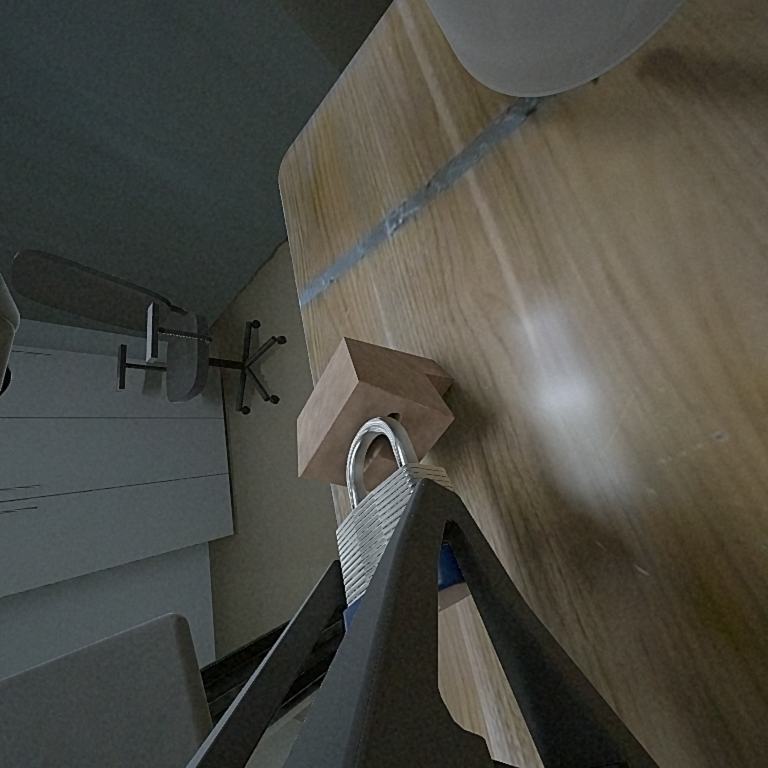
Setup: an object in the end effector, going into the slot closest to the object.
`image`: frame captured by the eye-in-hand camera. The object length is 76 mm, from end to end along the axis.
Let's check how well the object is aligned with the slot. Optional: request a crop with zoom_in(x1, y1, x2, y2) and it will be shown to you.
zoom_in(200, 300, 450, 550)
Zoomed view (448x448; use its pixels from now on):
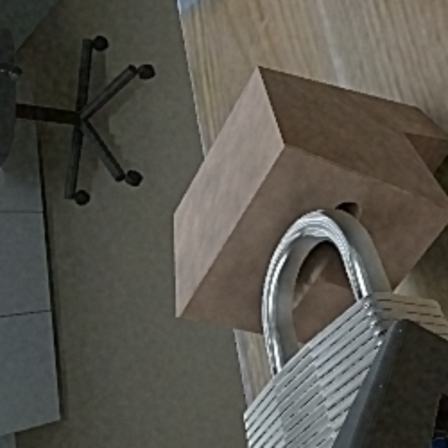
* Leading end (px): (297, 227)
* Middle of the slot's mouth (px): (314, 260)
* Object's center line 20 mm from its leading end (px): (315, 291)
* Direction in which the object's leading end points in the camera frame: [-0.26, -0.68, 0.68]
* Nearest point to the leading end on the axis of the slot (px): (316, 265)
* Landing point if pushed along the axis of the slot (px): (295, 222)

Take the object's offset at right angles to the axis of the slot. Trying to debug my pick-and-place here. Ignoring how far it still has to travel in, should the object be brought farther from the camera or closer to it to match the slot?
Farther

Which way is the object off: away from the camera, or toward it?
toward

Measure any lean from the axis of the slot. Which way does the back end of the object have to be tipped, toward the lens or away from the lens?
Toward the lens

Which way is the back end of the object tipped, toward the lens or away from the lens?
Away from the lens

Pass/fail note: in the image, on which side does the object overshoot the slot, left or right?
Left

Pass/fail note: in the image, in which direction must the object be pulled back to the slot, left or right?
Right
